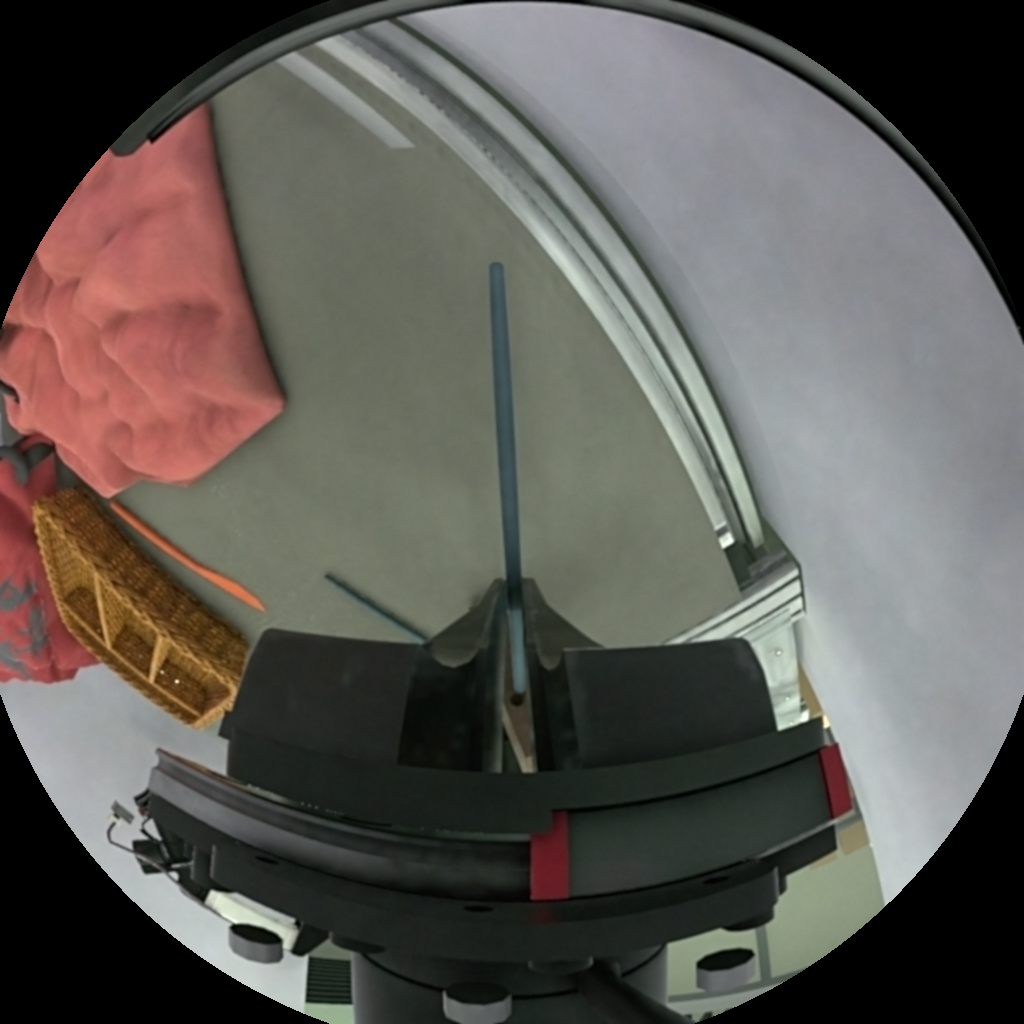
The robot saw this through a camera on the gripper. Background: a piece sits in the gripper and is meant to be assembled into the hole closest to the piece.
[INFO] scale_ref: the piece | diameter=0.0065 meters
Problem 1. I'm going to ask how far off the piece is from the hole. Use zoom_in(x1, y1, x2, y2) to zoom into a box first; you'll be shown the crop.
zoom_in(470, 630, 570, 730)
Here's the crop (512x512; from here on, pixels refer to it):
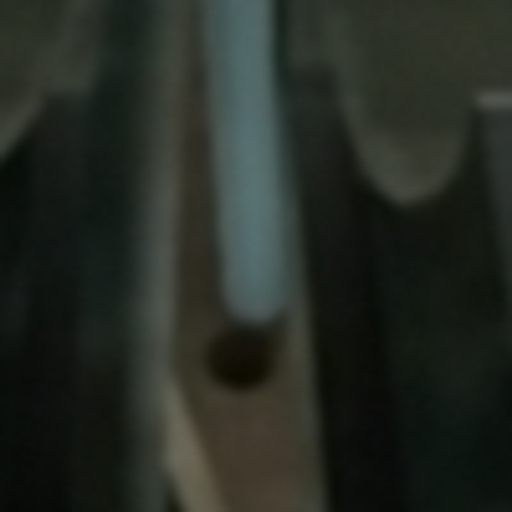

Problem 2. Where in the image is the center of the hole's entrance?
(241, 359)

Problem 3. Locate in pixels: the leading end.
(257, 297)

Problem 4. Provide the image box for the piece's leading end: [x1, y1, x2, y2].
[227, 272, 288, 323]

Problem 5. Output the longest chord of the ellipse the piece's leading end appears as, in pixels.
61 px

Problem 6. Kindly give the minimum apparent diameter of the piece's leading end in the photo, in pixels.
51 px

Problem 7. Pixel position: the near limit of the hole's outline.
(243, 392)

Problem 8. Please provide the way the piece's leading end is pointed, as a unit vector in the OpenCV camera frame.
[0.04, 0.82, 0.58]

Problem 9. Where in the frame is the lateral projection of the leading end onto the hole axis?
(240, 347)

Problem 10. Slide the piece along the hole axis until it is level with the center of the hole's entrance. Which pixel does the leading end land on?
(258, 309)

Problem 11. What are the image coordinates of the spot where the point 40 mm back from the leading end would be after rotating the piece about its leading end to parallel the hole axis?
(246, 97)

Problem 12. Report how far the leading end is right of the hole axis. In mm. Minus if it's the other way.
2.2

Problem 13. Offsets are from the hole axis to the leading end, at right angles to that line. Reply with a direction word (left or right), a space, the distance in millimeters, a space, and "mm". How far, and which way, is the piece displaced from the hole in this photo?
right 2.2 mm

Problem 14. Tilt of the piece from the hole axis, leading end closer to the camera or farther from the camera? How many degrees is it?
0°

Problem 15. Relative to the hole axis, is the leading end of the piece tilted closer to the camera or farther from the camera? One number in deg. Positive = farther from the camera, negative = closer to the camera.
0

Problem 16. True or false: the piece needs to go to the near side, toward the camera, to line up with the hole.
True

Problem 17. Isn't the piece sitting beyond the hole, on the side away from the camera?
Yes
